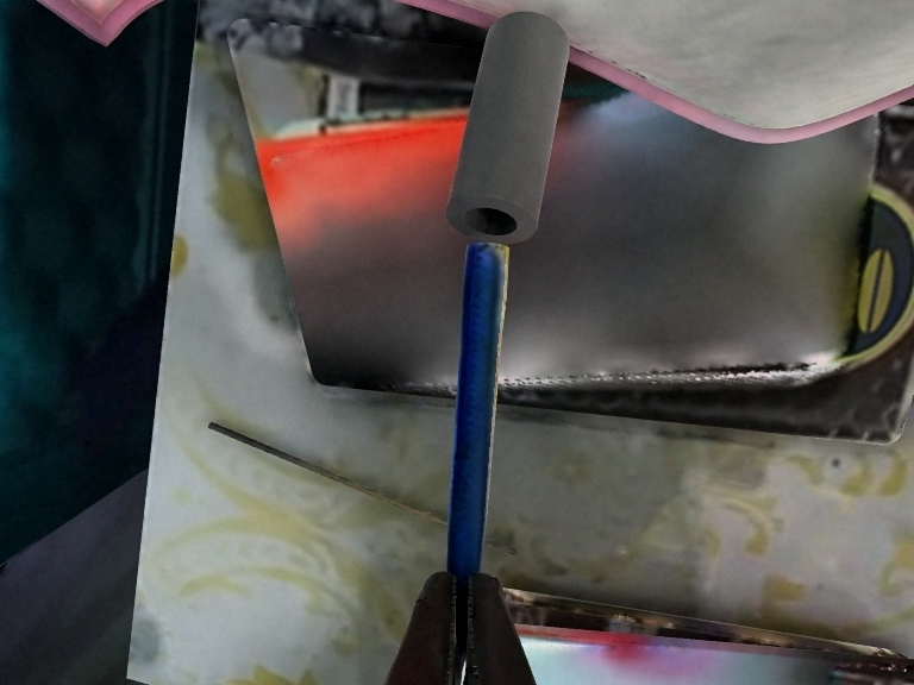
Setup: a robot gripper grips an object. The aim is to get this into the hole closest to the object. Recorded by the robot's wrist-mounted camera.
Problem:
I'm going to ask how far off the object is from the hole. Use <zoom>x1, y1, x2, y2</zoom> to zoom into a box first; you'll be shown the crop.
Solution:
<zoom>360, 180, 580, 400</zoom>
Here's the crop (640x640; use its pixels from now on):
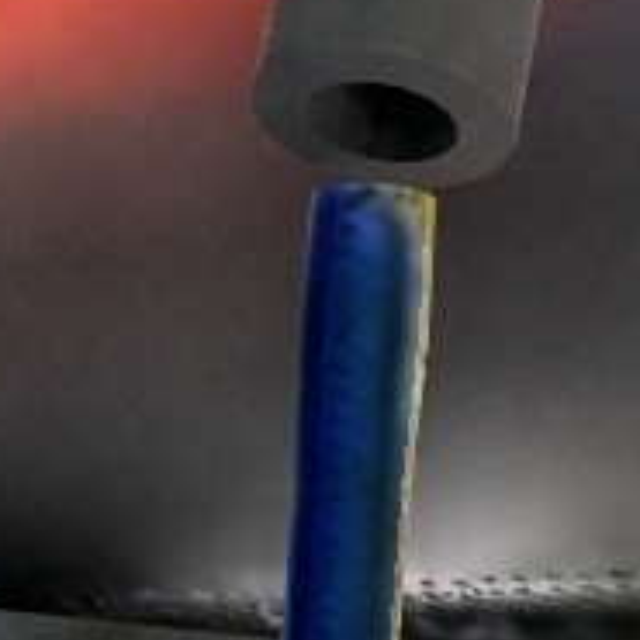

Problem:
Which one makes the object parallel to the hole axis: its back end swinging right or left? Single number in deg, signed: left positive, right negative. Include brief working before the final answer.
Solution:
Leading end at (373, 197)
20 mm back along its center line: (349, 509)
If it were straight, that would be at (311, 493)
The difference has a component of 41.3 px right
At about 16.16 px/mm, that's 41.3 / 16.16 = 2.6 mm
Its back end leans asin(2.6 / 20) = 7° that way, so its leading end points left
Answer: 7

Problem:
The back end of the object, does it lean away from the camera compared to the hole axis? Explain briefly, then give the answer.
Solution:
If it were straight, the object would be seen about 64° from end-on
It's seen about 77° from end-on
Its back end leans 77 - 64 = 13° away from the camera, so its leading end points toward the camera
Answer: yes

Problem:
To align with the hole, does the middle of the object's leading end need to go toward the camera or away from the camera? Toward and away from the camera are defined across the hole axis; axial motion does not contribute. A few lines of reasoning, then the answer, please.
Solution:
Leading end at (373, 197), hole at (381, 123)
Gap along the axis ≈ 4.1 mm
Pushed straight in, it lands at (385, 140)
Its miss has a component of 14.9 px away from the camera
Scale that way ≈ 7.58 px/mm
Offset = 14.9 / 7.58 = 2.0 mm
Answer: toward

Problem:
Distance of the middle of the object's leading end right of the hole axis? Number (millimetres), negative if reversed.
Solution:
0.5
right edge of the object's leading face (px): (436, 202)
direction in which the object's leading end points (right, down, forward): [0.08, -1.00, 0.04]
